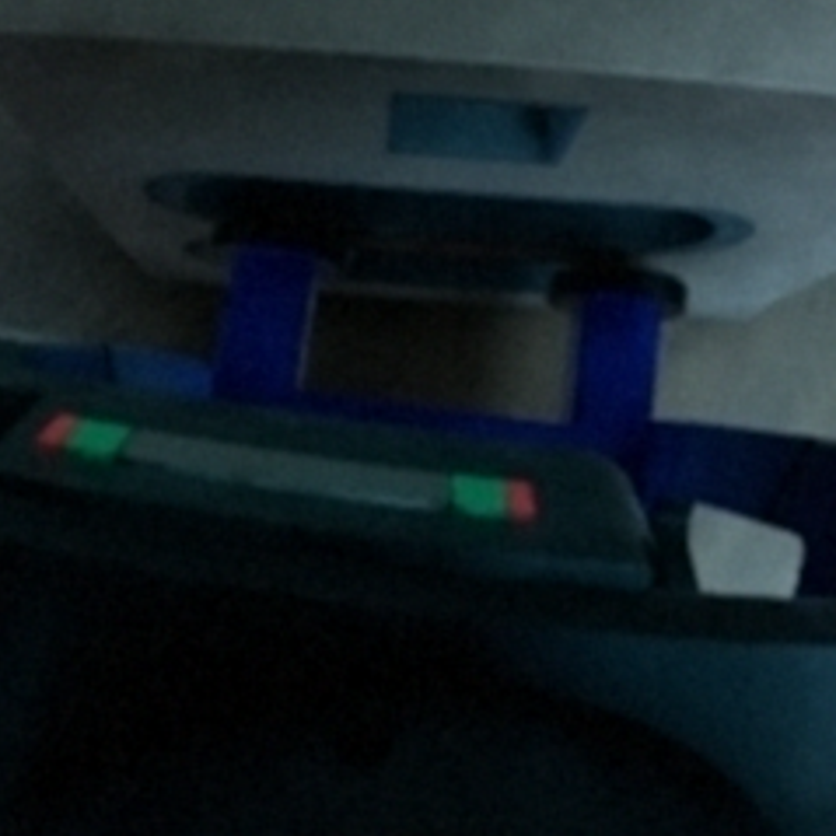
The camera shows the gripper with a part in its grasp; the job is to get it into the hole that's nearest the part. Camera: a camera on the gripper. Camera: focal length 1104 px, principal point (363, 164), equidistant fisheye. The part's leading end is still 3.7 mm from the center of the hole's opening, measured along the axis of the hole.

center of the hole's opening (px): (452, 217)
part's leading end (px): (450, 261)
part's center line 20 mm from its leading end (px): (434, 391)
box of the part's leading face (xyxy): [212, 218, 686, 298]
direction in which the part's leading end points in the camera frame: [0.14, -0.95, 0.29]
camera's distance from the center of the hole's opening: 15.7 cm
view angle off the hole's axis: 75°
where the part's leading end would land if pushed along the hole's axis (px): (452, 238)

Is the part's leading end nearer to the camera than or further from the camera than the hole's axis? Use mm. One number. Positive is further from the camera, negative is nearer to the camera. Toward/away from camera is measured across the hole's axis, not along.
12.3

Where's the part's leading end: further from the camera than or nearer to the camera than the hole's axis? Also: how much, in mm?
further, 12.3 mm

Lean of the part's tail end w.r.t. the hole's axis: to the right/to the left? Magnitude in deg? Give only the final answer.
left, 4°

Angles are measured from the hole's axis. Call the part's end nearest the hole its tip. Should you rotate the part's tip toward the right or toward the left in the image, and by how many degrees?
Toward the left, 4°

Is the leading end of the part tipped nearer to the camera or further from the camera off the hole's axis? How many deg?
0°

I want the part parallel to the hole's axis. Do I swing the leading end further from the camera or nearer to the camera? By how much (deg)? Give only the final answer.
0°

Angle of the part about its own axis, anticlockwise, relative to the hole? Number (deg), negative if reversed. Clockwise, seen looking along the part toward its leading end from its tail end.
0
